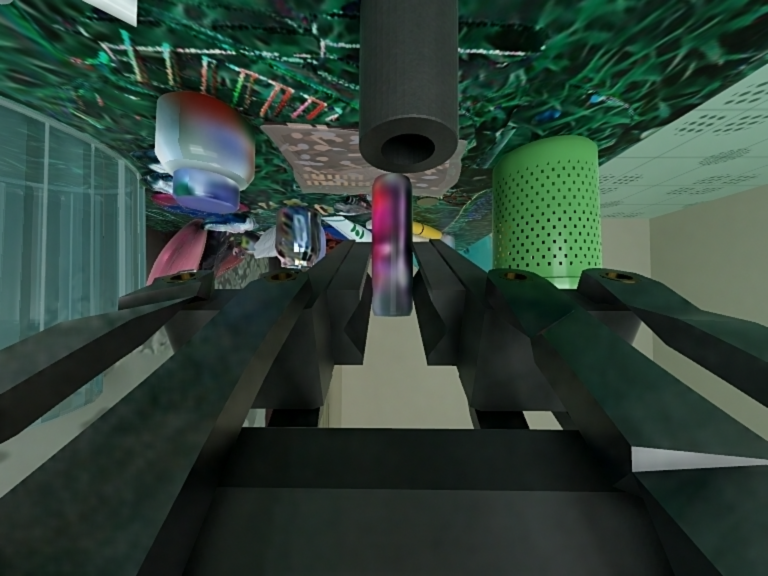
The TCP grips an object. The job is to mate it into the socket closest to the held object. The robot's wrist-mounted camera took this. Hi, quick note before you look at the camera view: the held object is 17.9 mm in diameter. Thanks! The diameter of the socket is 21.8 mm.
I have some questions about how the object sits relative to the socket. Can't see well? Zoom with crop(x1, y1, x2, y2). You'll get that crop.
crop(250, 70, 550, 370)
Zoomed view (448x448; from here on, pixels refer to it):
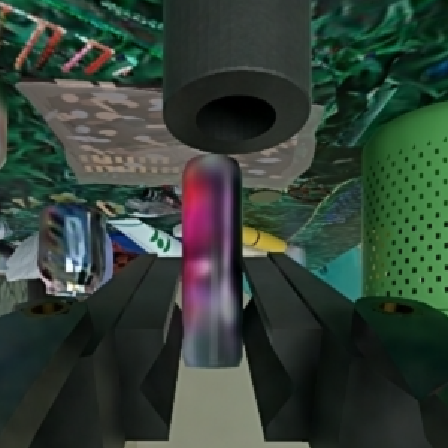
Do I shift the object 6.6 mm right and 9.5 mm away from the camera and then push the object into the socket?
Not yet. That move goes the wrong way. Shift the object 6.6 mm right and 9.5 mm toward the camera. Then slide it straight in.
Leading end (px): (212, 166)
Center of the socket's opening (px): (235, 120)
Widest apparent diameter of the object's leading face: 57 px
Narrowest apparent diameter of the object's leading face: 26 px
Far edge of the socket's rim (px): (234, 141)
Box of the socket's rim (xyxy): [195, 94, 276, 141]
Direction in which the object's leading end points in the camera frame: [0.00, -1.00, 0.04]
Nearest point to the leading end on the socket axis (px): (235, 150)
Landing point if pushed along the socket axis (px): (212, 139)
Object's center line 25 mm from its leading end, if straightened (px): (211, 250)
